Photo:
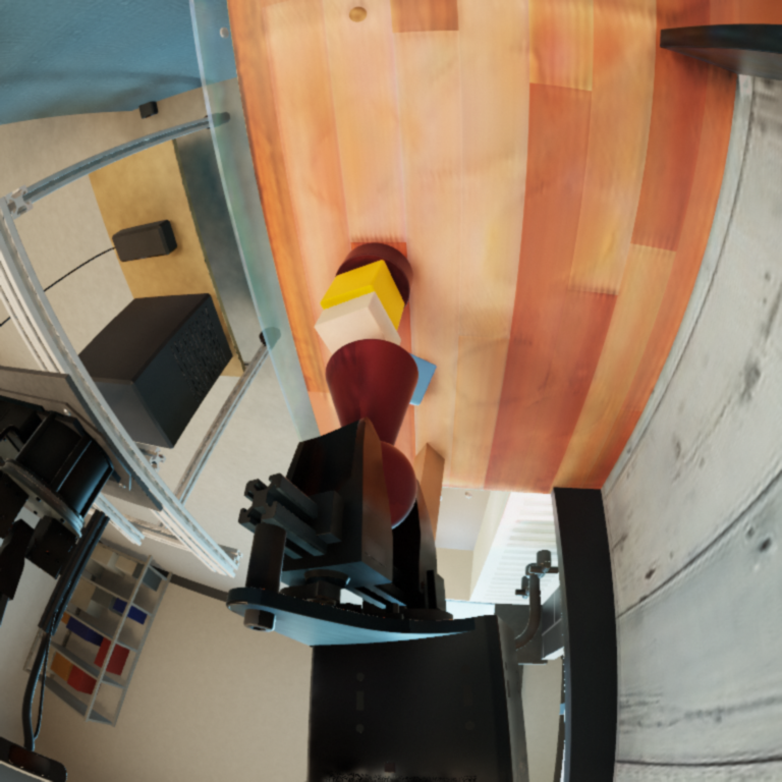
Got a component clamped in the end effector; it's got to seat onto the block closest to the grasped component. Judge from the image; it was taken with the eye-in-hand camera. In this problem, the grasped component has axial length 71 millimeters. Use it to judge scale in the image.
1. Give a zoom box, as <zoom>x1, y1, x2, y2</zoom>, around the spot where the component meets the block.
<zoom>240, 240, 490, 490</zoom>
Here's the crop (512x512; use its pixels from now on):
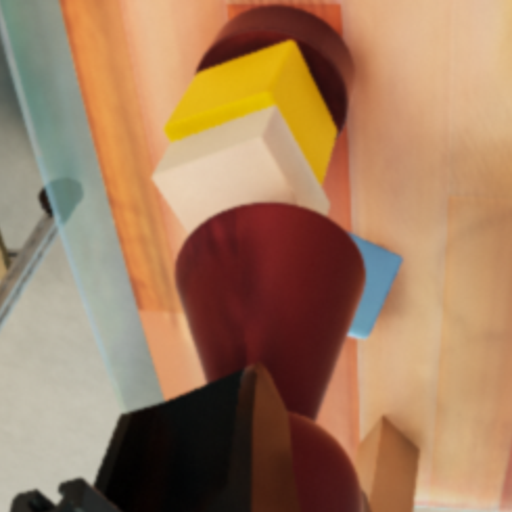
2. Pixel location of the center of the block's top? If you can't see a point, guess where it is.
(235, 209)
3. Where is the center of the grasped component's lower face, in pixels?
(270, 275)
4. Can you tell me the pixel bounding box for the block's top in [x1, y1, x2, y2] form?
[148, 136, 322, 272]
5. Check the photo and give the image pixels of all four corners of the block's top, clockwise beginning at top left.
(148, 176), (262, 136), (322, 242), (212, 272)
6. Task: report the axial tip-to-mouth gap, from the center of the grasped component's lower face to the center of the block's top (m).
0.013 m
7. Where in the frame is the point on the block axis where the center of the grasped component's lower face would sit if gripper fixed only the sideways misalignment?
(219, 247)
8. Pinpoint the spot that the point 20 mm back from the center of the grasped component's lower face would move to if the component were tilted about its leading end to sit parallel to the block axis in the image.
(248, 344)
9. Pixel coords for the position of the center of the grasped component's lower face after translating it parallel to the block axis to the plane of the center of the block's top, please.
(282, 235)
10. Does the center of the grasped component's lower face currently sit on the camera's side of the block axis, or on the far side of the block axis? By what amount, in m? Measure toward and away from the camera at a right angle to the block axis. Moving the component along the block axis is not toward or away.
Far side, 0.003 m
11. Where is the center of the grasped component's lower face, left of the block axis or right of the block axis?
Right
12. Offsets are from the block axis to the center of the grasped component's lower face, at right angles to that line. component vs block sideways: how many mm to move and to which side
12 mm, left
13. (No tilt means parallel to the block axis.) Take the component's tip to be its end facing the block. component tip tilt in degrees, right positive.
-11
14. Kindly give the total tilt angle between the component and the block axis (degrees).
11°
